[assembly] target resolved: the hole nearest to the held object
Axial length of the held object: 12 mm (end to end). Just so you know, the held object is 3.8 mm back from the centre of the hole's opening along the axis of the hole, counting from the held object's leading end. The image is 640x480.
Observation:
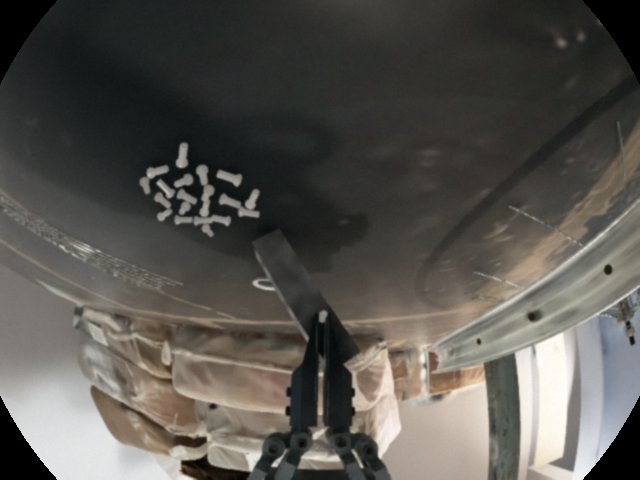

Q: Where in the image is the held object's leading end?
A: (321,317)
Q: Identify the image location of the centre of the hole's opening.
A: (316,320)
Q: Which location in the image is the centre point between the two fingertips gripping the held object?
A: (322,309)
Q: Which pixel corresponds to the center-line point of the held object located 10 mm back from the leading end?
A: (323,314)
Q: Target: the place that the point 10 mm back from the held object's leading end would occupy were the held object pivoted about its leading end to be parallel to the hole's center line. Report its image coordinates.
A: (323,314)
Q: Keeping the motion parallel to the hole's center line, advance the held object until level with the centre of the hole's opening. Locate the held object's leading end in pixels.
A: (320,318)
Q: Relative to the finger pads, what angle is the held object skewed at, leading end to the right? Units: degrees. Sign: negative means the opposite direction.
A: -2
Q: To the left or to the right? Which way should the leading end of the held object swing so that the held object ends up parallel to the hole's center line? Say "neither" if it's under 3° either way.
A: neither
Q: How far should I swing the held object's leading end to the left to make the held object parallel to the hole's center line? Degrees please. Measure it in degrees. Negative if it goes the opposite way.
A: 1
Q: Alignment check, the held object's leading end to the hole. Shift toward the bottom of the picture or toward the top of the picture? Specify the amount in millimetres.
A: Down, 1.1 mm
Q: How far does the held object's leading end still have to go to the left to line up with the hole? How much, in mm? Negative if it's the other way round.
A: 2.5
